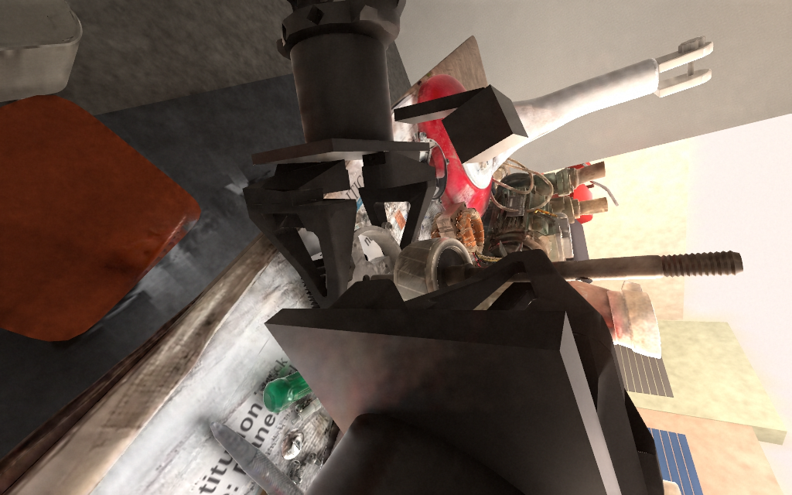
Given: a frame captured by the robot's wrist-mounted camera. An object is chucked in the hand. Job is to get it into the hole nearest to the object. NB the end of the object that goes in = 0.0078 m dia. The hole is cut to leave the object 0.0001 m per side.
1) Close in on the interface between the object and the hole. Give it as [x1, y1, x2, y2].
[330, 230, 430, 330]
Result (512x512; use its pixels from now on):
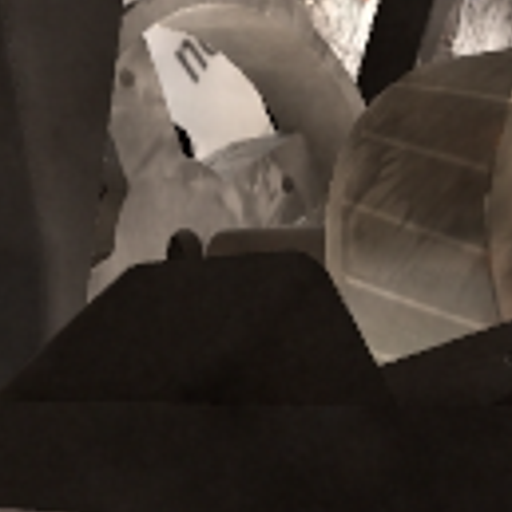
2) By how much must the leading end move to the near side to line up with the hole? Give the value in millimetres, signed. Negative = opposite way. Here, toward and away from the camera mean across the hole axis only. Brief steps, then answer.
Leading end at [226, 256], hole at [185, 255]
Gap along the axis ≈ 11.0 mm
Pushed straight in, it lands at [168, 260]
Its miss has a component of 17.1 px to the near side
Scale that way ≈ 4.58 px/mm
Offset = 17.1 / 4.58 = 3.7 mm
Answer: -3.7
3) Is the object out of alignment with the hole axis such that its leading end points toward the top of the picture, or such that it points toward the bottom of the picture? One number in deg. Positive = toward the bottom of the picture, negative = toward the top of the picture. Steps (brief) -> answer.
Leading end at [226, 256]
30 mm back along its center line: [383, 249]
If it were straight, that would be at [405, 246]
The difference has a component of 2.0 px toward the bottom of the picture
At about 7.81 px/mm, that's 2.0 / 7.81 = 0.3 mm
Its tail end leans asin(0.3 / 30) = 1° that way, so its leading end points toward the top of the picture
Answer: -1
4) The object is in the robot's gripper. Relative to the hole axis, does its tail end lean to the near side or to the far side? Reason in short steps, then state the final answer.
Leading end at [226, 256]
30 mm back along its center line: [383, 249]
If it were straight, that would be at [405, 246]
The difference has a component of 19.8 px to the near side
At about 4.28 px/mm, that's 19.8 / 4.28 = 4.6 mm
Its tail end leans asin(4.6 / 30) = 9° that way, so its leading end points to the far side
Answer: near side
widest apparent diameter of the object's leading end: 55 px
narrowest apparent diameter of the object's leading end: 41 px
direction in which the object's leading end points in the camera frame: [-0.71, 0.11, 0.69]
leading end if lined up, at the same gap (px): [243, 252]
